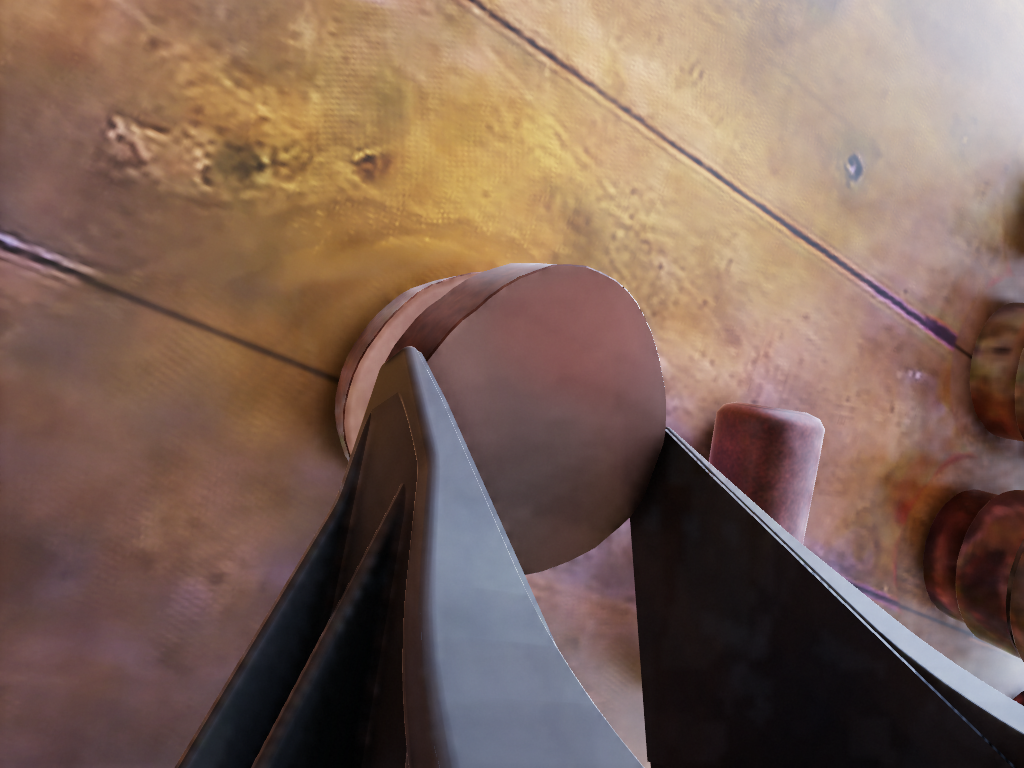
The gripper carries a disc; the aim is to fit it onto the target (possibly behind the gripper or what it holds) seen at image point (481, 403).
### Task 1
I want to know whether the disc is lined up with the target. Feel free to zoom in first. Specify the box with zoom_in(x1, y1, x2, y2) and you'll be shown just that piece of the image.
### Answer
zoom_in(220, 50, 750, 580)
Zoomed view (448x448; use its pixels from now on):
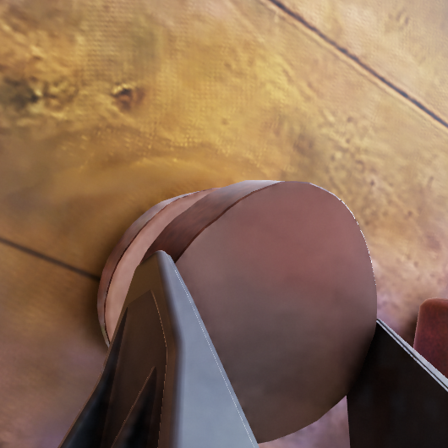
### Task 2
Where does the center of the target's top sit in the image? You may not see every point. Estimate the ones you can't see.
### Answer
[221, 299]
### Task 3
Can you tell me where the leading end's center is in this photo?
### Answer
[241, 302]
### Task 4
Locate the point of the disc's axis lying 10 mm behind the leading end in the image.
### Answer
[258, 312]
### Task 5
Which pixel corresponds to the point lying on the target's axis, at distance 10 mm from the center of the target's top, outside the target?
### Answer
[233, 303]
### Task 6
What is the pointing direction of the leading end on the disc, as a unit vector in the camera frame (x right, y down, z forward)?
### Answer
[-0.46, -0.22, 0.86]
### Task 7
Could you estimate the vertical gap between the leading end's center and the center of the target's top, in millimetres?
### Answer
14.6
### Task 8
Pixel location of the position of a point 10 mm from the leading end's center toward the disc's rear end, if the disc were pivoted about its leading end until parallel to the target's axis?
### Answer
[256, 307]
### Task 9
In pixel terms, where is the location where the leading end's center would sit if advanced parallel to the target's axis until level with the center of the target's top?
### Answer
[222, 296]
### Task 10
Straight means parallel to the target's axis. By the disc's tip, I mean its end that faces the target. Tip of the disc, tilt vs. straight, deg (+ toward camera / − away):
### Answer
7°
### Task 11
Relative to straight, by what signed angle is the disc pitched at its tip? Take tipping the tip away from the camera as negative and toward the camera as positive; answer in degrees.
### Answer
+7°
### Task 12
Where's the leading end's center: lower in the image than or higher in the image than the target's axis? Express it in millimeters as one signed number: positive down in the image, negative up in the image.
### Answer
-0.8
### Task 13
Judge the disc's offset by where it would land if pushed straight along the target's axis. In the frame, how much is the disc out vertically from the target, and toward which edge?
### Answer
0.8 mm, toward the top edge
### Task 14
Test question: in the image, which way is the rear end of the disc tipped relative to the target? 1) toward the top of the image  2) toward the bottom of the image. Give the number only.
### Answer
2
